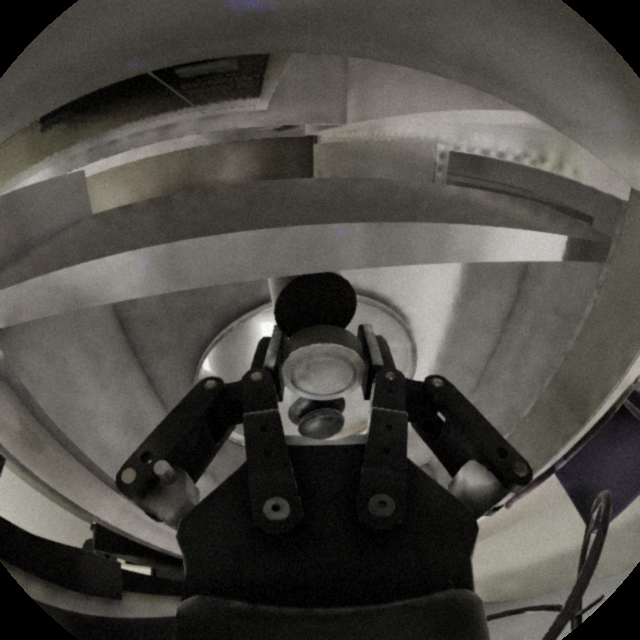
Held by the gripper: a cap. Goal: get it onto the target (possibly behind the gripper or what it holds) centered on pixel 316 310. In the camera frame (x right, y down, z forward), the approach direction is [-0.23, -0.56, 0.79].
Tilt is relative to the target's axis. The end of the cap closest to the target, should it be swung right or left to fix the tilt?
It should be swung left.
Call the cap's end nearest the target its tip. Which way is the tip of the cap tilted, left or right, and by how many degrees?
Right, 13 degrees
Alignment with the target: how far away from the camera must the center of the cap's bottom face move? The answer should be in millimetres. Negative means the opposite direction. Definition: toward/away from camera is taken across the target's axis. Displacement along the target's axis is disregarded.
-21.4
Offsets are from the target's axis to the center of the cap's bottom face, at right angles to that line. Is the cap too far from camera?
Yes
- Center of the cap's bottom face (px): [322, 356]
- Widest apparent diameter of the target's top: 84 px
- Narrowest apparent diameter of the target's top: 69 px
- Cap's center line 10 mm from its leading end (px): [323, 371]
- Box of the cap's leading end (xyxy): [282, 325, 363, 381]
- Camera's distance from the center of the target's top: 13.0 cm
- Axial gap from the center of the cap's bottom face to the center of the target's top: 8.5 mm
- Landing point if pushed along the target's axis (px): [319, 345]
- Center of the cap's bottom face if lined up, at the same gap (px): [320, 320]
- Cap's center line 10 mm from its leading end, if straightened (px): [328, 370]
